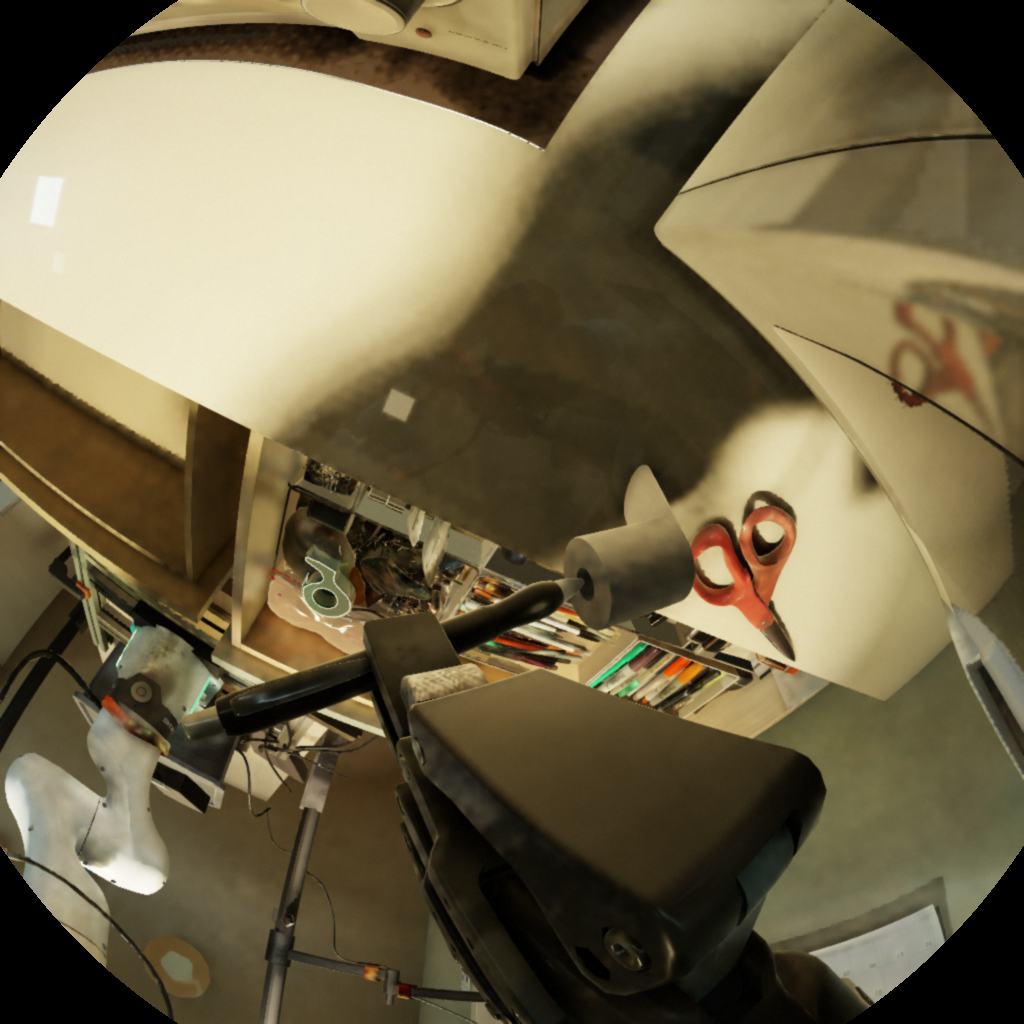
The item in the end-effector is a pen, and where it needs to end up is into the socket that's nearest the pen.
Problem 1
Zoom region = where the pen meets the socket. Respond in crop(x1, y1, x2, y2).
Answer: crop(510, 500, 630, 620)
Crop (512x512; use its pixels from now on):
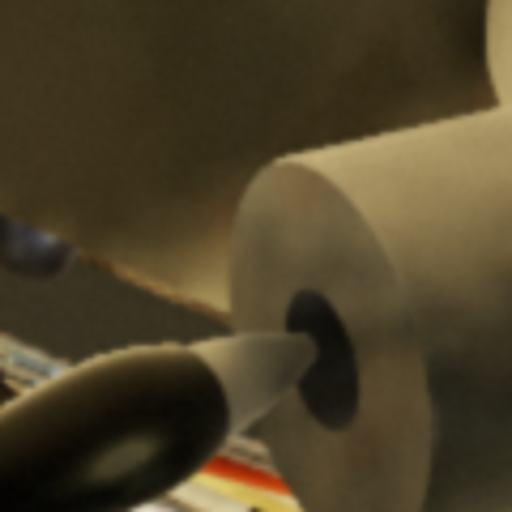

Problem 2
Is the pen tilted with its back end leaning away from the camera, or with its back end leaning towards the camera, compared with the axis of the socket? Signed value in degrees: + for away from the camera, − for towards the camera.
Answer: -19

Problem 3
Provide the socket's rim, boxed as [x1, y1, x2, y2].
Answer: [285, 289, 358, 431]

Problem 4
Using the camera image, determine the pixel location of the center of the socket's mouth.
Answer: (321, 361)

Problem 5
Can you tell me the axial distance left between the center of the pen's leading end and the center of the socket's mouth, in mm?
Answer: 0.6

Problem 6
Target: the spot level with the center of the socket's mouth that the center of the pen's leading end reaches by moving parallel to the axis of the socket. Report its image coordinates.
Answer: (314, 345)

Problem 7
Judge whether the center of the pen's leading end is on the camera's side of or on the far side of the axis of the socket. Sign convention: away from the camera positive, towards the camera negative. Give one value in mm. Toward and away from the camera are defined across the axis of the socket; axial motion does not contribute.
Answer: 0.4

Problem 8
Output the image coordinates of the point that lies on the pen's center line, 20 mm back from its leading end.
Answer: (157, 415)

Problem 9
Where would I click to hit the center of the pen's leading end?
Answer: (309, 346)

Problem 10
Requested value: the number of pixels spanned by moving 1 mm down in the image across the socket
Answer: 10.7

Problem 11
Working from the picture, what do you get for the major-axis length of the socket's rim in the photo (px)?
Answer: 147

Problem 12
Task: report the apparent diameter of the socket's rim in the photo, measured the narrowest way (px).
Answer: 65

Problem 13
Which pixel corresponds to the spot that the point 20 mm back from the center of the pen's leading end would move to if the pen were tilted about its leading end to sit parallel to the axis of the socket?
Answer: (112, 399)

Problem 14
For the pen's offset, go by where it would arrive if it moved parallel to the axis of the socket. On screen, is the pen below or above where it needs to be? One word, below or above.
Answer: above

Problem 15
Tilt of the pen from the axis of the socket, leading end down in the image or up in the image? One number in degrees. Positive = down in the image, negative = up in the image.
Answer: -7
